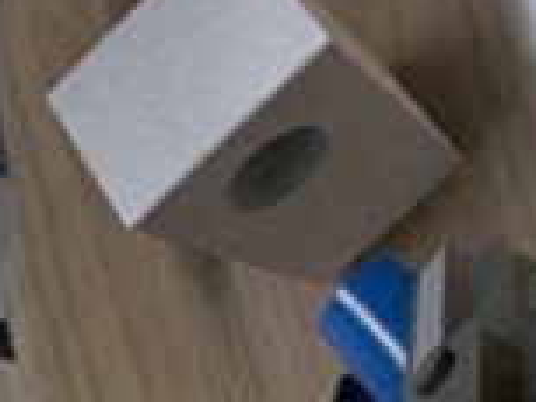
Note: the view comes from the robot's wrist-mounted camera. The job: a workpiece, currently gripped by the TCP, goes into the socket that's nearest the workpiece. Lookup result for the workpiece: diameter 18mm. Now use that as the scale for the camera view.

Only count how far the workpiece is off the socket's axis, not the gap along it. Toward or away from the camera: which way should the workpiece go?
Away from the camera

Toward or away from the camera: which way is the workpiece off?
Toward the camera

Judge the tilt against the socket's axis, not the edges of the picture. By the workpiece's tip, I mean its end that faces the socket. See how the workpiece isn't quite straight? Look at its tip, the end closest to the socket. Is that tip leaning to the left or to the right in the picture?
Left

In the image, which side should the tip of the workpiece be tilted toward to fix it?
Right

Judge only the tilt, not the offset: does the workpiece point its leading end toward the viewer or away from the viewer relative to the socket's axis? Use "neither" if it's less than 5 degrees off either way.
neither
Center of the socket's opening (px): (279, 170)
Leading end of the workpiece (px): (358, 292)
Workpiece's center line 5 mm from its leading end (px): (383, 317)
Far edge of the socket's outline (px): (294, 191)
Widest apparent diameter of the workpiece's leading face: 112 px
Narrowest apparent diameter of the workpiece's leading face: 35 px
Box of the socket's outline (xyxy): [225, 125, 330, 213]
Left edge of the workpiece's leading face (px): (318, 331)
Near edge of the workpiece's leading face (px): (346, 278)
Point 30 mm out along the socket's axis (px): (391, 314)
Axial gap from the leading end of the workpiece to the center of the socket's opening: 0.029 m
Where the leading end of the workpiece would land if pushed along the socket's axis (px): (246, 145)
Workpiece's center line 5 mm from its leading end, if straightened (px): (380, 320)
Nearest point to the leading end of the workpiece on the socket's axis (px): (385, 306)
